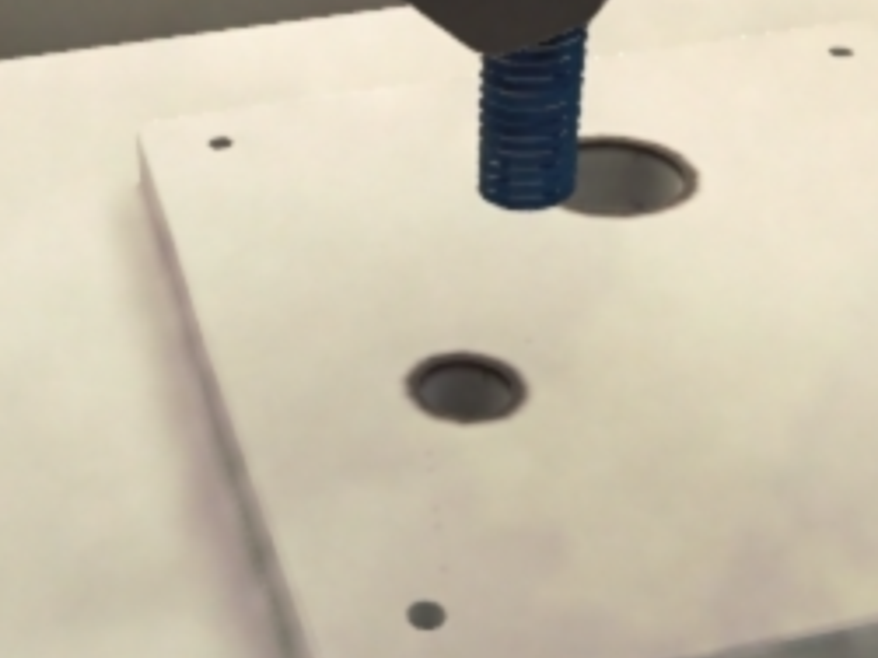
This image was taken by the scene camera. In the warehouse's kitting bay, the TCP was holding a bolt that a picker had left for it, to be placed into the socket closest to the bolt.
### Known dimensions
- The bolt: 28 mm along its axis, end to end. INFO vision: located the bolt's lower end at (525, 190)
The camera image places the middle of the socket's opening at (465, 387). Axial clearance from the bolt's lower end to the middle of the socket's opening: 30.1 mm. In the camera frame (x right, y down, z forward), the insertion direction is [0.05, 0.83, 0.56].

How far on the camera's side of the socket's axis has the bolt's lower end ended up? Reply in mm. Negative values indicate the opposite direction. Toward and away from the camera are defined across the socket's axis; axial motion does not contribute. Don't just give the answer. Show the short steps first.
Lower end at (525, 190), socket at (465, 387)
Gap along the axis ≈ 30.1 mm
Pushed straight in, it lands at (510, 471)
Its miss has a component of 82.3 px towards the camera
Scale that way ≈ 6.23 px/mm
Offset = 82.3 / 6.23 = 13.2 mm
=> 13.2

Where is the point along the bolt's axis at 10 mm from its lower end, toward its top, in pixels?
(534, 80)

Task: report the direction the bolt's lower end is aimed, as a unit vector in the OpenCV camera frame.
[0.04, 0.82, 0.58]
